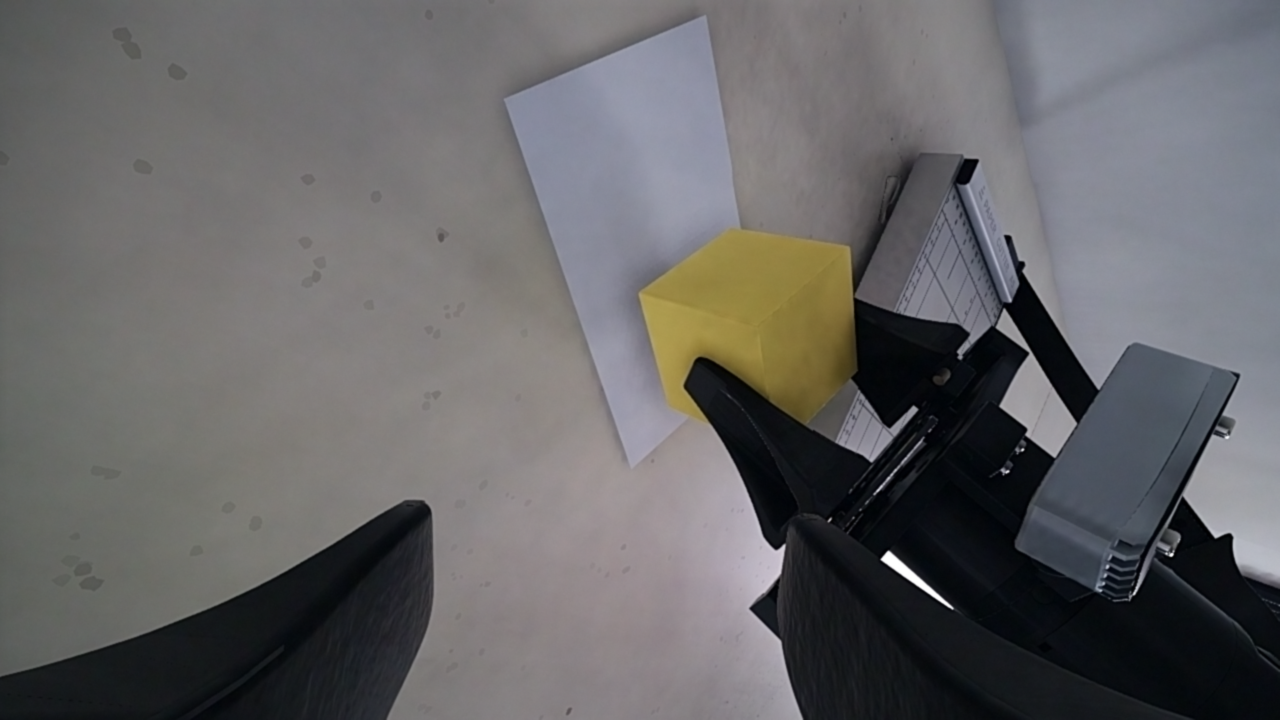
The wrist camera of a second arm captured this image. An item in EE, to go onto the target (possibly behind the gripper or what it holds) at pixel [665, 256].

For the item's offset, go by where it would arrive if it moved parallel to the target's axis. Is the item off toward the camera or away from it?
away
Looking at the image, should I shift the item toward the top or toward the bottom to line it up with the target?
Shift it toward the top of the image.
